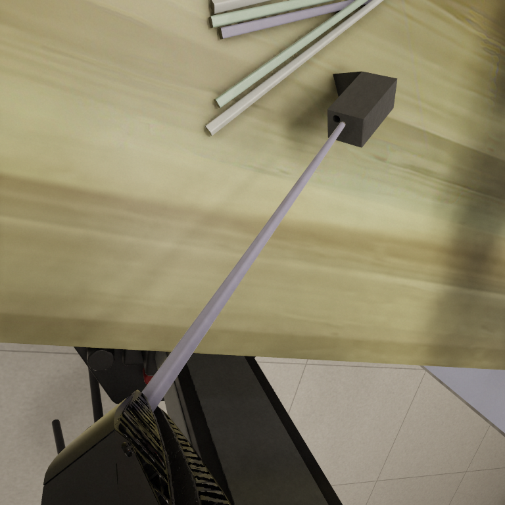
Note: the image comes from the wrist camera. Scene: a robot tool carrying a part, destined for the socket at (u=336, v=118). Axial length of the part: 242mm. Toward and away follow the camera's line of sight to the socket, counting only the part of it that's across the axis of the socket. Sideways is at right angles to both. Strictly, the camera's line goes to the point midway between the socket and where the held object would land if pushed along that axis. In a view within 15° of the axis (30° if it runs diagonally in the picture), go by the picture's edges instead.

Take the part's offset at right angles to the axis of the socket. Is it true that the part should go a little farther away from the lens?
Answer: Yes
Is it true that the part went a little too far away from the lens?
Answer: No
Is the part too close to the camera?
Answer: Yes.
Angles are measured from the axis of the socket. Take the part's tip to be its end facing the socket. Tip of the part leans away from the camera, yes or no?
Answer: Yes
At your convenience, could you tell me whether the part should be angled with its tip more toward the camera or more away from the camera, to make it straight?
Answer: Toward
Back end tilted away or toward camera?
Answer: toward
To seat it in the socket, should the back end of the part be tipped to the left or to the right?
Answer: left
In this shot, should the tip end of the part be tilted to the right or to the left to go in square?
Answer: It should be tilted to the right.
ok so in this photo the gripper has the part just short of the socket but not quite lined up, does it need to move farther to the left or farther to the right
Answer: farther to the left
